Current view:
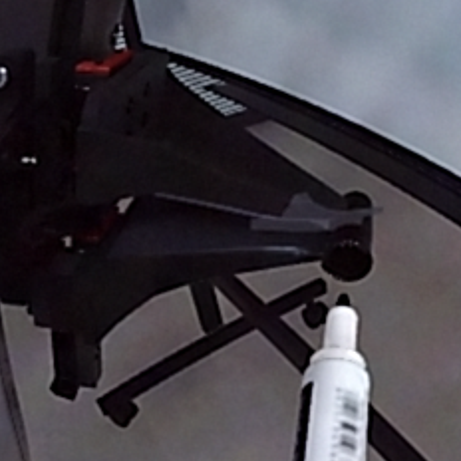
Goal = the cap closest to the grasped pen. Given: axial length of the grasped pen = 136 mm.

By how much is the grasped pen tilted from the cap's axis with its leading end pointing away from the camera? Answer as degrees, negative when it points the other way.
-9.7
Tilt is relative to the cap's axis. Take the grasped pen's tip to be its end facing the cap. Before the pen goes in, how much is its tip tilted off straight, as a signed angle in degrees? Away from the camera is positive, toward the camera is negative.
-9.7°
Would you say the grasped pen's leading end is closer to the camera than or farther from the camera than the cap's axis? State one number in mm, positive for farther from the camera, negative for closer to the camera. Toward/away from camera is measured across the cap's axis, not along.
-3.2
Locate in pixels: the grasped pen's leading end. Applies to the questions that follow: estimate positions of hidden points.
[344, 294]
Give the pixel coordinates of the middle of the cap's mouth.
[347, 262]
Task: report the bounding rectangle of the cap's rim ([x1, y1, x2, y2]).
[326, 245, 368, 278]
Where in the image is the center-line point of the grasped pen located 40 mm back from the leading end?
[331, 427]
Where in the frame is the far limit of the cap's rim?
[345, 278]
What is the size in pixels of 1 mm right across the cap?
3.5
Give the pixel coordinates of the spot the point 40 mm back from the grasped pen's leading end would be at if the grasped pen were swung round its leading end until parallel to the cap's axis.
[330, 408]
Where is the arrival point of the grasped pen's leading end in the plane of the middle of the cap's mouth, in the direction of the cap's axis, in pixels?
[349, 253]
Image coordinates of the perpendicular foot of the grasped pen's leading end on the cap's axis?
[342, 304]
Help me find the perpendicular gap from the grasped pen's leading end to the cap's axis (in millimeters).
3.2 mm
